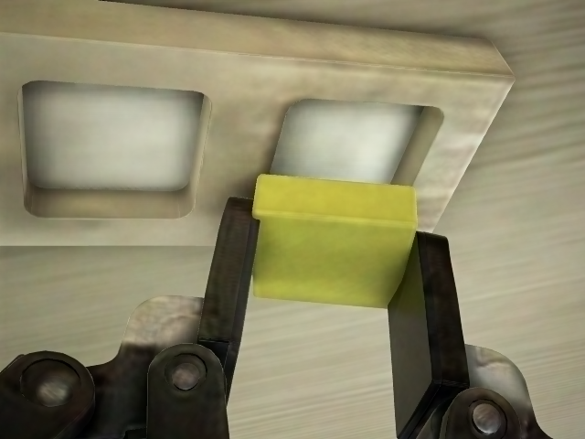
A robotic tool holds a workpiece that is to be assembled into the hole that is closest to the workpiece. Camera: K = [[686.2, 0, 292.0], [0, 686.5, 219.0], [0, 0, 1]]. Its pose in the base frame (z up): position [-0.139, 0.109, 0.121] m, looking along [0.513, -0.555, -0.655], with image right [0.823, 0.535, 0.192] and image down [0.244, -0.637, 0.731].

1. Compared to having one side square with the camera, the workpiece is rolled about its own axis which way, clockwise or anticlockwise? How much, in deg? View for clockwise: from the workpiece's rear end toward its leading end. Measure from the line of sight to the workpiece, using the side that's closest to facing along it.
3° clockwise
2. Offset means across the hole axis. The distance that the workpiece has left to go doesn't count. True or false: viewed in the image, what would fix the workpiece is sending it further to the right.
True
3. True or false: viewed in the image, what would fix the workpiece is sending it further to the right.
True
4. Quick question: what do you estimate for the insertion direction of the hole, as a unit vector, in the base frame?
[0.00, 0.00, -1.00]
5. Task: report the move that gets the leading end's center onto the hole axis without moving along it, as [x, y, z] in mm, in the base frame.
[3.2, 7.5, 0.0]
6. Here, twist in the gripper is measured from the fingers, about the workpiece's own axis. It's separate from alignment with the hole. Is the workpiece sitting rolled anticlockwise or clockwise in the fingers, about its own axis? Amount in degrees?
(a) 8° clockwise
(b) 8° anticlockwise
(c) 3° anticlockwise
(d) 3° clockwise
b
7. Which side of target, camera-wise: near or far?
Far.
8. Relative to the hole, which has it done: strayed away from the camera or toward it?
away
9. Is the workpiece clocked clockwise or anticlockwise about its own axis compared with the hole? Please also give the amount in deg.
11° anticlockwise
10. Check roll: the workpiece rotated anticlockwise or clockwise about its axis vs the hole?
Anticlockwise
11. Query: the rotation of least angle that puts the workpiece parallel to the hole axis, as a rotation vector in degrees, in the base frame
[-10, 12, 0]
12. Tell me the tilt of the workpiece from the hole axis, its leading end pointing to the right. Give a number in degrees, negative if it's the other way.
15
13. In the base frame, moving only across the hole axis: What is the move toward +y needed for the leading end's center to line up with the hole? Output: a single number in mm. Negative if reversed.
8
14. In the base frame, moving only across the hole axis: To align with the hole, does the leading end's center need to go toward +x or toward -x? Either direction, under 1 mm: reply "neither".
+x
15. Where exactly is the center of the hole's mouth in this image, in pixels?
(348, 167)
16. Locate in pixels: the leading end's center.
(330, 225)
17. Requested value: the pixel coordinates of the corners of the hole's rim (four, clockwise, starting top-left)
(290, 96), (450, 107), (394, 223), (256, 221)
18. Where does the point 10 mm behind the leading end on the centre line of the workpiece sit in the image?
(328, 262)
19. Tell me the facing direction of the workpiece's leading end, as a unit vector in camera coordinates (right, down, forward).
[0.08, -0.76, 0.65]
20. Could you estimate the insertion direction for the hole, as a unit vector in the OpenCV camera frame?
[-0.19, -0.73, 0.65]
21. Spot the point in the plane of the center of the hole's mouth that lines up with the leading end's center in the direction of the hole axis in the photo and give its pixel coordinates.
(318, 185)
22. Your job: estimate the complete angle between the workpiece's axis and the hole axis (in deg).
15
